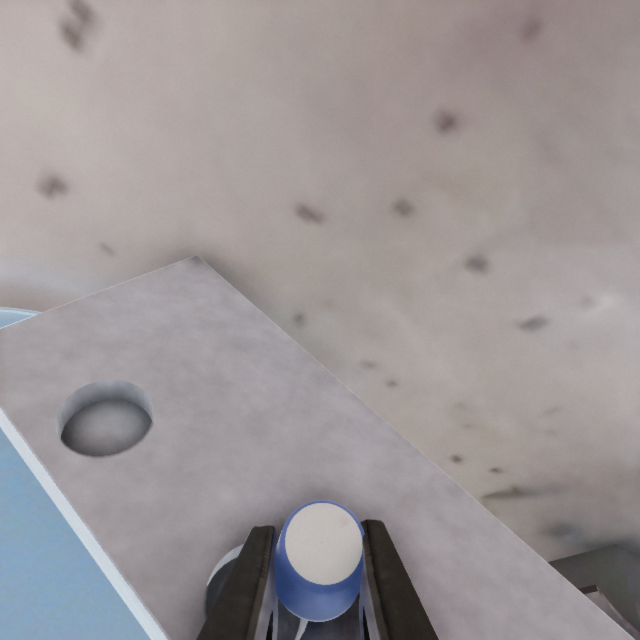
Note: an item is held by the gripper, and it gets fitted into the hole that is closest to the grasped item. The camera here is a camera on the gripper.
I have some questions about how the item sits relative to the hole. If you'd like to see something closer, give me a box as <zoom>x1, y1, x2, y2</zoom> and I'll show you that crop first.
<zoom>160, 360, 440, 640</zoom>
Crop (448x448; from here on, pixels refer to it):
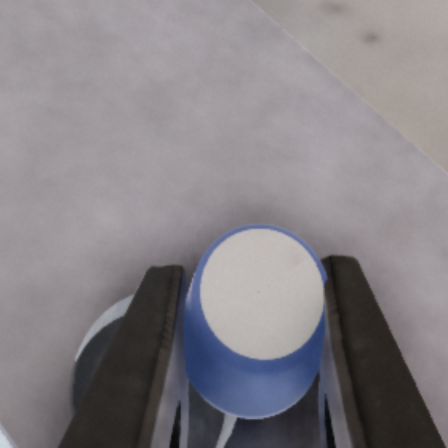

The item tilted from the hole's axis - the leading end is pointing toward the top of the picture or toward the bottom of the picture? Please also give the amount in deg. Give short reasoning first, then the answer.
Leading end at x=251, y=333
10 mm back along its center line: x=258, y=306
If it were straight, that would be at x=271, y=308
The difference has a component of 1.3 px toward the top of the picture
At about 8.52 px/mm, that's 1.3 / 8.52 = 0.2 mm
Its rear end leans asin(0.2 / 10) = 1° that way, so its leading end points toward the bottom of the picture
Answer: down, 1°

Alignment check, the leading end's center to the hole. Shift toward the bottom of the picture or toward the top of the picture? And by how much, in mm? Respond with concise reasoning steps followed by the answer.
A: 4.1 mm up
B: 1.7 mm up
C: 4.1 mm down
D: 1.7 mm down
Leading end at x=251, y=333, hole at x=158, y=380
Gap along the axis ≈ 9.2 mm
Pushed straight in, it lands at x=234, y=353
Its miss has a component of 33.1 px toward the top of the picture
Scale that way ≈ 8.05 px/mm
Offset = 33.1 / 8.05 = 4.1 mm
Answer: C

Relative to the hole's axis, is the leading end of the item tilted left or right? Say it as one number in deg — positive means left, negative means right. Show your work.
Leading end at x=251, y=333
10 mm back along its center line: x=258, y=306
If it were straight, that would be at x=271, y=308
The difference has a component of 13.3 px left
At about 7.67 px/mm, that's 13.3 / 7.67 = 1.7 mm
Its rear end leans asin(1.7 / 10) = 10° that way, so its leading end points right
Answer: -10

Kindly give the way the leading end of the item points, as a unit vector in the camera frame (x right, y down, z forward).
[-0.09, 0.72, 0.69]

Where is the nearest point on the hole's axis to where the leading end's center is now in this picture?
x=170, y=361
